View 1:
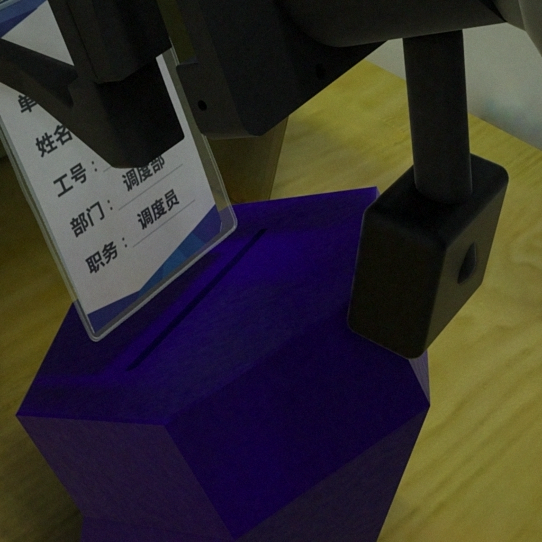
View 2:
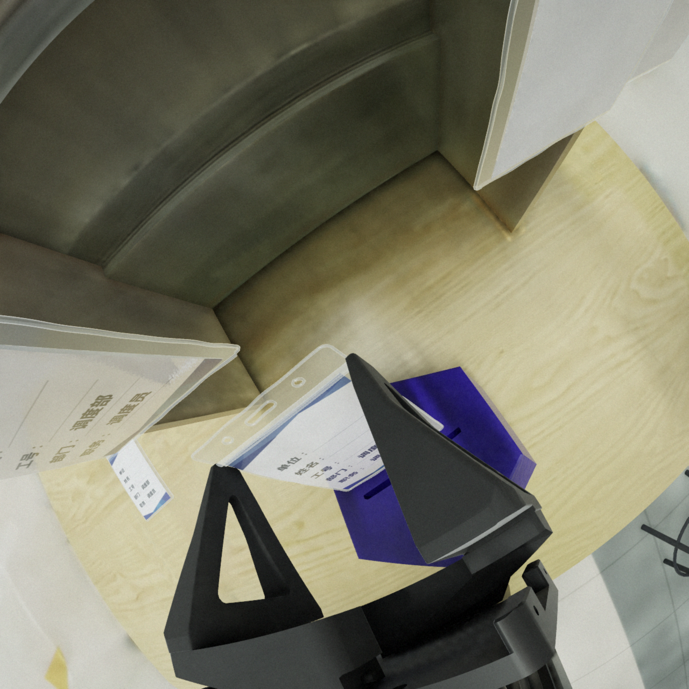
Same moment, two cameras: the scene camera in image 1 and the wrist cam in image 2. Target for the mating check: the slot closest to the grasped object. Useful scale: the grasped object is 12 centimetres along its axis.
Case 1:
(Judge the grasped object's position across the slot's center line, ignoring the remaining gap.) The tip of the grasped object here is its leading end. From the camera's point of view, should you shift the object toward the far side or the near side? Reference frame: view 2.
The near side

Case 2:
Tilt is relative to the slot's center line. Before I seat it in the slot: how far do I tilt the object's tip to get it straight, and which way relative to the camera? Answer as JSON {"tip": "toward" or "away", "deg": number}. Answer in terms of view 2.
{"tip": "toward", "deg": 7}
